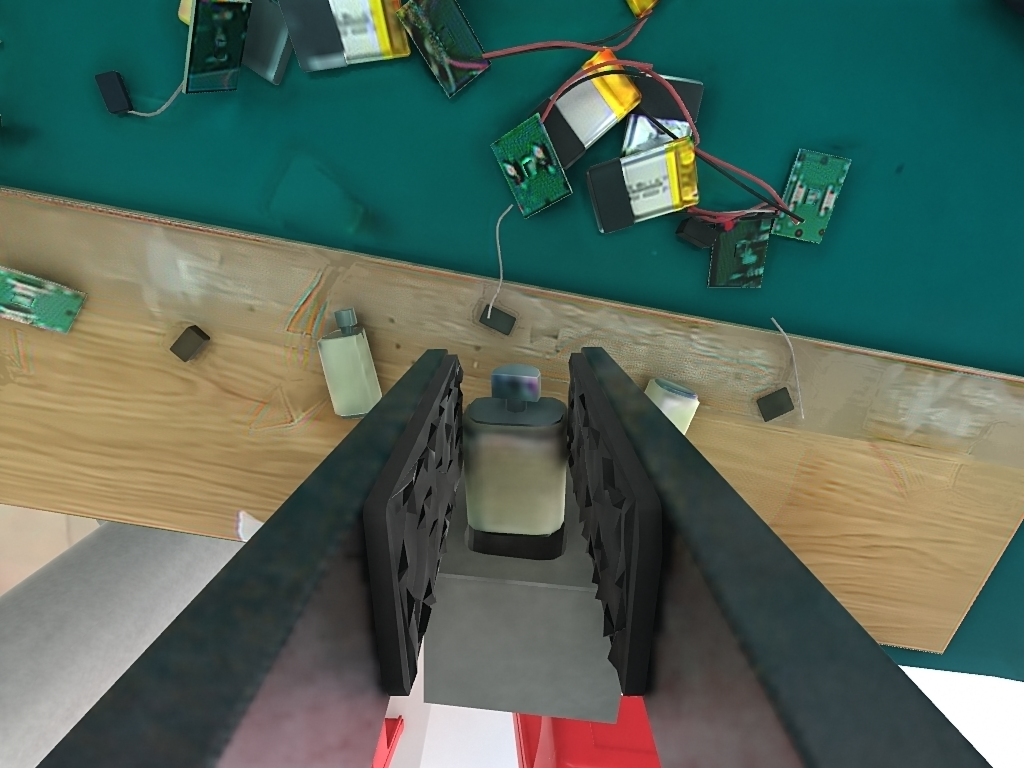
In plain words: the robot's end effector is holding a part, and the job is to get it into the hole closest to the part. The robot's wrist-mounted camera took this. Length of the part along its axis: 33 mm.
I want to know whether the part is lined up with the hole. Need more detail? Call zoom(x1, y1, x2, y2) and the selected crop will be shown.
zoom(350, 300, 690, 640)
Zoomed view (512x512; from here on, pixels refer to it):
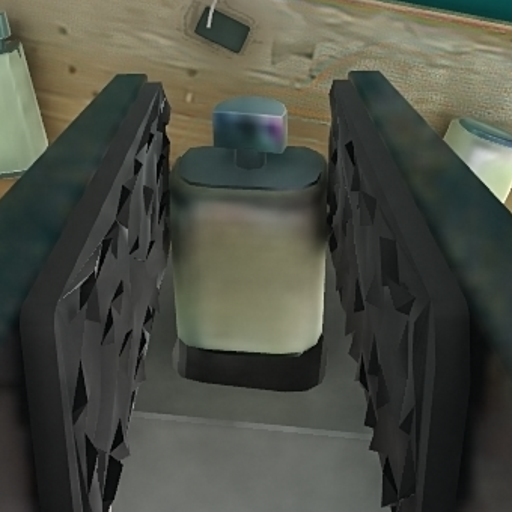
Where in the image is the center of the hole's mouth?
[251, 354]
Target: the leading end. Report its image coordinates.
[250, 330]
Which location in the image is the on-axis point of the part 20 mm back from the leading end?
[249, 206]
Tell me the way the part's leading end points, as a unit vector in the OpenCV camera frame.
[0.01, 0.92, 0.40]
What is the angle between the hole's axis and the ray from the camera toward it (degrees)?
54
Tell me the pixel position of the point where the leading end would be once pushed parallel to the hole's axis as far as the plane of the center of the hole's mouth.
[249, 345]
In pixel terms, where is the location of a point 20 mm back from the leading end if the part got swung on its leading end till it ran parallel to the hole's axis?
[259, 200]
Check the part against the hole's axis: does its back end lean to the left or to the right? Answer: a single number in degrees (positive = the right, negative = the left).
-4
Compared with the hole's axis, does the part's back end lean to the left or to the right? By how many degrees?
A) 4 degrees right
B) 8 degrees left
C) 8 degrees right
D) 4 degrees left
D
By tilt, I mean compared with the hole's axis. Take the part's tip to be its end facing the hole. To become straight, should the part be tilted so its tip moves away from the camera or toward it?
It should be tilted so its tip moves toward the camera.
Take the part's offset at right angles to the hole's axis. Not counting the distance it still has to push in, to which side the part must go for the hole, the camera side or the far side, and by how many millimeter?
To the camera side, 2.0 mm.
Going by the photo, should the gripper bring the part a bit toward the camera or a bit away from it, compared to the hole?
A bit toward the camera, 2.0 mm.
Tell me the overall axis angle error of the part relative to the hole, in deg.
7
